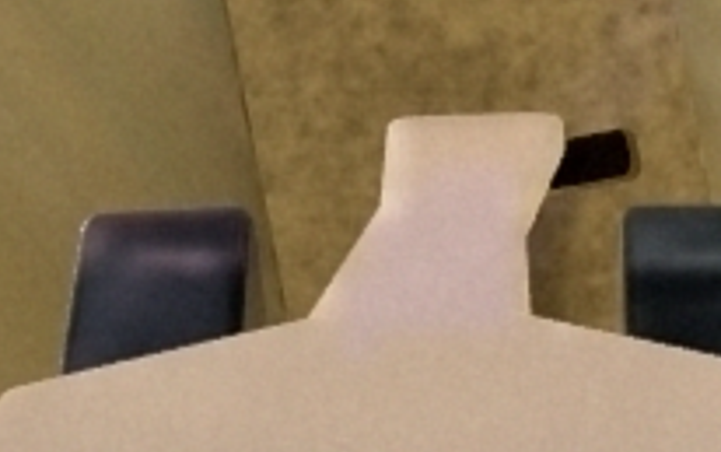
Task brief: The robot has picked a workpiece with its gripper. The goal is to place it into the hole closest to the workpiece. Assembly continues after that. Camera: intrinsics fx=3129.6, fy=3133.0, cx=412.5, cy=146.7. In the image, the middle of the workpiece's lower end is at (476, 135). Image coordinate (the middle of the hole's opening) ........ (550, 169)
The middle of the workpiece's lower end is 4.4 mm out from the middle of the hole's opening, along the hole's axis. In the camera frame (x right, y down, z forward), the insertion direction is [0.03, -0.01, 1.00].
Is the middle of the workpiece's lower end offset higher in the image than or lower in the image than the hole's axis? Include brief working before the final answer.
Leading end at (476, 135), hole at (550, 169)
Gap along the axis ≈ 4.4 mm
Pushed straight in, it lands at (477, 135)
Its miss has a component of 33.6 px up in the image
Scale that way ≈ 14.53 px/mm
Offset = 33.6 / 14.53 = 2.3 mm
Final answer: higher
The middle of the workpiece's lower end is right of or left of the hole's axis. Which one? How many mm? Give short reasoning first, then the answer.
Leading end at (476, 135), hole at (550, 169)
Gap along the axis ≈ 4.4 mm
Pushed straight in, it lands at (477, 135)
Its miss has a component of 73.4 px left
Scale that way ≈ 14.53 px/mm
Offset = 73.4 / 14.53 = 5.1 mm
Final answer: 5.1 mm left
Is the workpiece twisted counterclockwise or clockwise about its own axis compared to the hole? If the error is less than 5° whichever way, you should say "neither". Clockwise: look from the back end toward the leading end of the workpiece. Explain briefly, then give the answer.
Across its leading end, its midline runs from (396, 138) to (556, 133)
Matched to the hole, that would run from (398, 151) to (555, 120)
So it's rolled about 10° clockwise
Final answer: clockwise
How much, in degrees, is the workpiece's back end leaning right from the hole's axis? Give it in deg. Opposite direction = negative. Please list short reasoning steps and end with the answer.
Leading end at (476, 135)
50 mm back along its center line: (457, 206)
If it were straight, that would be at (469, 140)
The difference has a component of 12.1 px left
At about 19.4 px/mm, that's 12.1 / 19.4 = 0.6 mm
Its back end leans asin(0.6 / 50) = 1° that way, so its leading end points right
Final answer: -1
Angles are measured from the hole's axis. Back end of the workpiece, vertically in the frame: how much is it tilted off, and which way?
4°, down
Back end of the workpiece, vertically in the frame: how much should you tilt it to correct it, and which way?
4°, up
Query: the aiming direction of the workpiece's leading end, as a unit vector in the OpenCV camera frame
[0.04, -0.08, 1.00]
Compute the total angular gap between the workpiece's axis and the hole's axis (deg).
4
